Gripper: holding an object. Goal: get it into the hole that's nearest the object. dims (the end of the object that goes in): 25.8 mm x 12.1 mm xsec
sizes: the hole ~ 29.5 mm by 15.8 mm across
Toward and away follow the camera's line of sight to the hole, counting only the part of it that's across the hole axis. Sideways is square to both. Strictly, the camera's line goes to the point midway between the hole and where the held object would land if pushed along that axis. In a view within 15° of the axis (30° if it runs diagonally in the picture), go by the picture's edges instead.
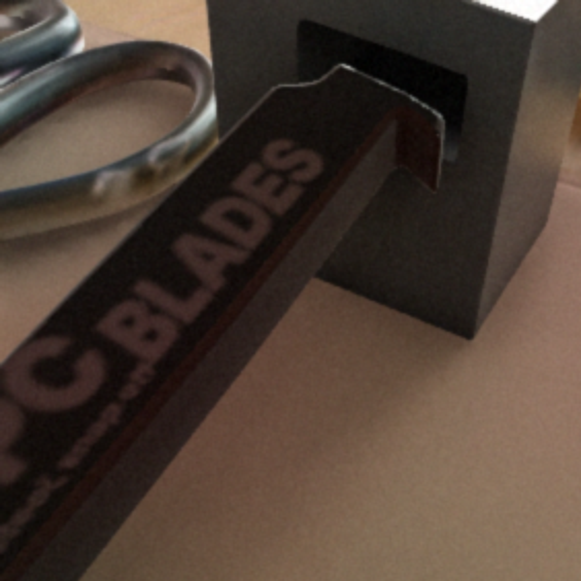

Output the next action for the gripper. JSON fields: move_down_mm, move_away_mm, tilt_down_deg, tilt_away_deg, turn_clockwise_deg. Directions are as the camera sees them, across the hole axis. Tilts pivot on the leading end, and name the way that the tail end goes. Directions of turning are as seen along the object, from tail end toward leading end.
{"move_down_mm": -2.3, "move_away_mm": 1.7, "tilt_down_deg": -7, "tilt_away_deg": -9, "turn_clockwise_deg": -2}
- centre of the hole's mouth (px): (378, 91)
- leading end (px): (383, 107)
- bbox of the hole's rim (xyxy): [296, 15, 469, 163]
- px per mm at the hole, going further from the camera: 4.9
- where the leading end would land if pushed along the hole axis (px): (394, 97)
